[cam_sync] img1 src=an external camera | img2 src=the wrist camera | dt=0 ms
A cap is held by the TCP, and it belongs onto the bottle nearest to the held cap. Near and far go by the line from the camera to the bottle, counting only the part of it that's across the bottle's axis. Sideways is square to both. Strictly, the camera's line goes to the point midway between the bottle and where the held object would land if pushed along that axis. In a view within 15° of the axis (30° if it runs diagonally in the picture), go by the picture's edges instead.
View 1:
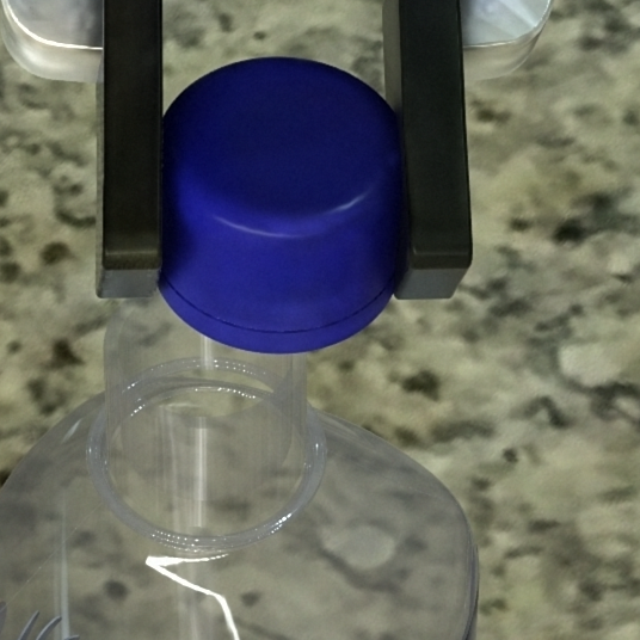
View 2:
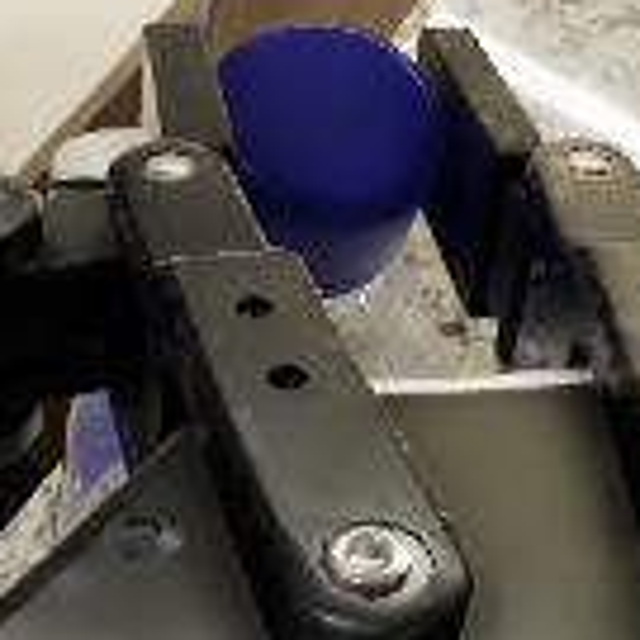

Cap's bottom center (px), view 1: [275, 262]
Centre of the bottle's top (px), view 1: [205, 347]
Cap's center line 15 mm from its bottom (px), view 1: [280, 177]
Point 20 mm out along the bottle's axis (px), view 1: [206, 243]
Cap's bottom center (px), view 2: [299, 200]
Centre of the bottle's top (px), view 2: [336, 265]
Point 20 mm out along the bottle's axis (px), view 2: [367, 191]
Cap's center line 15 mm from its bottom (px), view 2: [318, 139]
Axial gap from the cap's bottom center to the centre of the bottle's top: 16.7 mm
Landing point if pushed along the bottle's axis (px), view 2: [279, 262]
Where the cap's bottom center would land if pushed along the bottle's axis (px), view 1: [273, 348]

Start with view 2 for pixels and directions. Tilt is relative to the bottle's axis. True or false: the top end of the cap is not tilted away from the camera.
True

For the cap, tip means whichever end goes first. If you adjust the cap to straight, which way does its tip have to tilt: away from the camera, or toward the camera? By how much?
Toward the camera, 2.4 degrees

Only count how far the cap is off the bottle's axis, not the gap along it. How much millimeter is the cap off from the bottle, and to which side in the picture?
7.9 mm to the left

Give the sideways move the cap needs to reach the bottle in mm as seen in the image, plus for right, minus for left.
+7.9 mm

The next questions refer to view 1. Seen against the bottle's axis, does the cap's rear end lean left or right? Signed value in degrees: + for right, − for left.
+1.3
